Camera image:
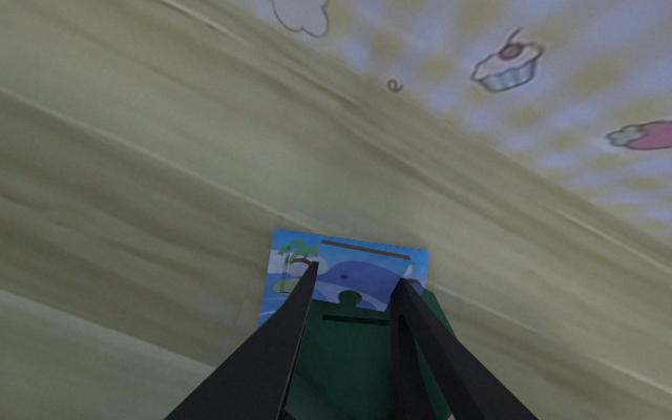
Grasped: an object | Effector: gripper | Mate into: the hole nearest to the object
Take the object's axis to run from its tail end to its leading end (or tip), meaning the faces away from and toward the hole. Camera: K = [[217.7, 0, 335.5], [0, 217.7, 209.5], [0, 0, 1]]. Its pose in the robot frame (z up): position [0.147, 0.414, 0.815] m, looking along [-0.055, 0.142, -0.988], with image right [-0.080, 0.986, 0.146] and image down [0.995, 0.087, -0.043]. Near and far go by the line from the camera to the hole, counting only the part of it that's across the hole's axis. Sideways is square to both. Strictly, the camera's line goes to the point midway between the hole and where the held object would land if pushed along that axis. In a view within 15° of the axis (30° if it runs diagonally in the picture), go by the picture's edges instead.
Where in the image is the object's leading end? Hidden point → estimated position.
(347, 302)
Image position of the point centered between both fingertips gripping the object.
(356, 278)
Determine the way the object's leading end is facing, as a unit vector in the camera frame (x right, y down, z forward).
[-0.18, 0.81, 0.55]
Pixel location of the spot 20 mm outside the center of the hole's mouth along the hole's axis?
(392, 299)
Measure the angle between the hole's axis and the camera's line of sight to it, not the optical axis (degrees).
39°
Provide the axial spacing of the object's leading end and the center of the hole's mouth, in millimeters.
11 mm
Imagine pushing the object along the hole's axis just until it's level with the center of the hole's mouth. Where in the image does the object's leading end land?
(342, 315)
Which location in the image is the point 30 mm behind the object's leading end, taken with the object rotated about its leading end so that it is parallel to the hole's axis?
(362, 261)
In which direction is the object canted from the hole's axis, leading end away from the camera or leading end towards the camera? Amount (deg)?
Away, 4°
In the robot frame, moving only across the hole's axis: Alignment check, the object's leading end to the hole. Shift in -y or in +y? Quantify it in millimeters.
+y, 22 mm
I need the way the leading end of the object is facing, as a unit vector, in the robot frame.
[0.79, -0.03, -0.61]
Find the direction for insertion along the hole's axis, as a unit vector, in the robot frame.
[0.83, -0.06, -0.55]
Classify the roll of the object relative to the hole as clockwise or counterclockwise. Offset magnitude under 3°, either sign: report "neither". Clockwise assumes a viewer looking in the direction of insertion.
Clockwise
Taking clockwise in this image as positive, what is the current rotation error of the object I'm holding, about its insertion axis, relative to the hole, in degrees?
+6°
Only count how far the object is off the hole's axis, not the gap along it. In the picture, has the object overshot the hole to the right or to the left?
It has overshot to the left.
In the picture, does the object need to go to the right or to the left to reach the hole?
It needs to go to the right.
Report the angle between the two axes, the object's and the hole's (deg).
4°
